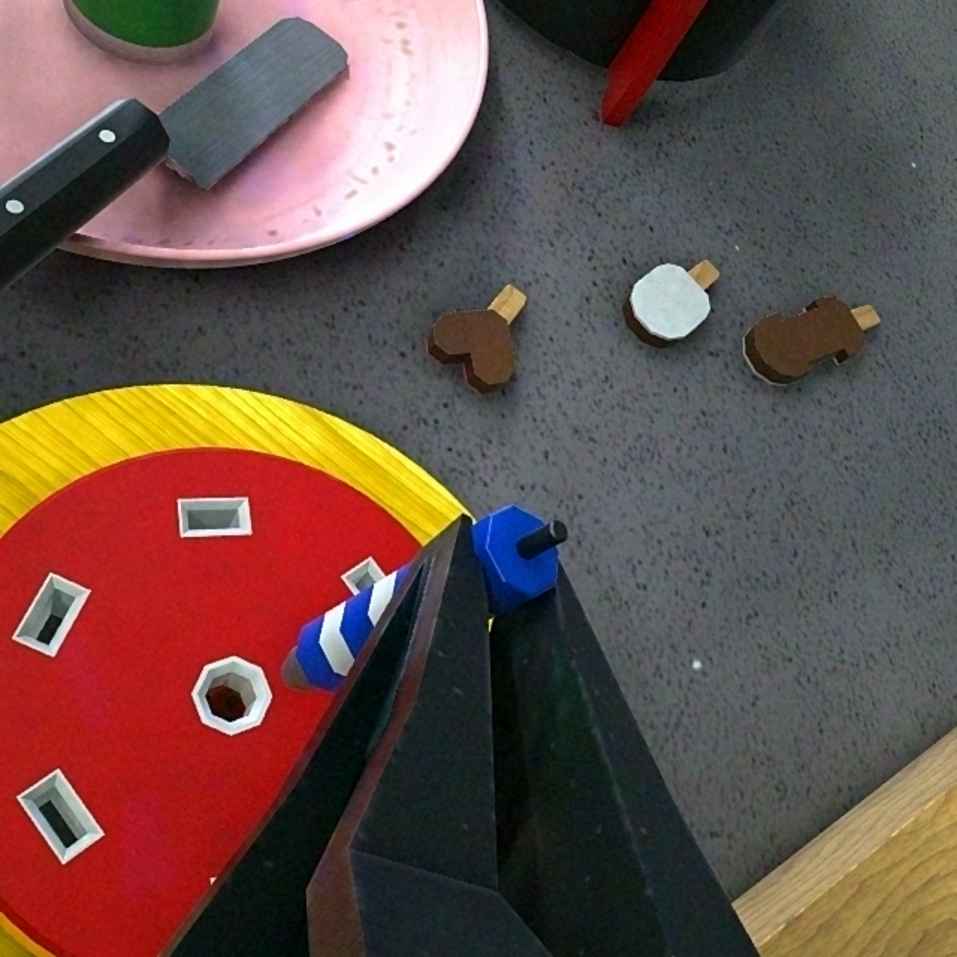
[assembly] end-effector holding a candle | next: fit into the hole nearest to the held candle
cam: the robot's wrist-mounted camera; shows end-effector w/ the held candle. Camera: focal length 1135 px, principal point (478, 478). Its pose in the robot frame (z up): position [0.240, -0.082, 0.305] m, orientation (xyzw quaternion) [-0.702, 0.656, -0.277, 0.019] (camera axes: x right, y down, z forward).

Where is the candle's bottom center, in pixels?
(295, 674)

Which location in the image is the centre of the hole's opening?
(232, 695)

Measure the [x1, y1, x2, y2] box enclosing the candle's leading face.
[278, 655, 312, 693]

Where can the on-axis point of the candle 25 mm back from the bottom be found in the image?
(375, 630)

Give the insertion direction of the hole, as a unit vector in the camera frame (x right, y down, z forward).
[-0.36, 0.39, 0.85]

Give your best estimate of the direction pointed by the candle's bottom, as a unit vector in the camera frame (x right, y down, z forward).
[-0.60, 0.39, 0.70]

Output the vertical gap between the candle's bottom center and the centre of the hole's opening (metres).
0.029 m

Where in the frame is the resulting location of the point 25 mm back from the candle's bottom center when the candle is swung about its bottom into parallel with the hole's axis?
(334, 633)

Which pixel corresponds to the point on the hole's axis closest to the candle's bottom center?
(264, 654)

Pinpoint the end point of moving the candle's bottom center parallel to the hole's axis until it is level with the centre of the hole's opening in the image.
(260, 712)

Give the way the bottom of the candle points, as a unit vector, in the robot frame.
[-0.05, 0.27, -0.96]

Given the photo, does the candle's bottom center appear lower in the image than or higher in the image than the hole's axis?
lower

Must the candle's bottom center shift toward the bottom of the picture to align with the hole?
no

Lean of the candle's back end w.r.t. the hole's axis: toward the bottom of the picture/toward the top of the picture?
up

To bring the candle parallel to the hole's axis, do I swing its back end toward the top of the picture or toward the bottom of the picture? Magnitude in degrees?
down, 3°

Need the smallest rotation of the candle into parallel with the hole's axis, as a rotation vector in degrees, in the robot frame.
[-16, -3, 0]

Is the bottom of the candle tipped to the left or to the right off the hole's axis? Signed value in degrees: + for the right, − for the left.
-16

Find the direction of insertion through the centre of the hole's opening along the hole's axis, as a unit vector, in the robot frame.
[0.00, 0.00, -1.00]

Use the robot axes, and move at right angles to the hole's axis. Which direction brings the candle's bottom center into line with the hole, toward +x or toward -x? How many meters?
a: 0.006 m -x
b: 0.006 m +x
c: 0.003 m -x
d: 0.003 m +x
d
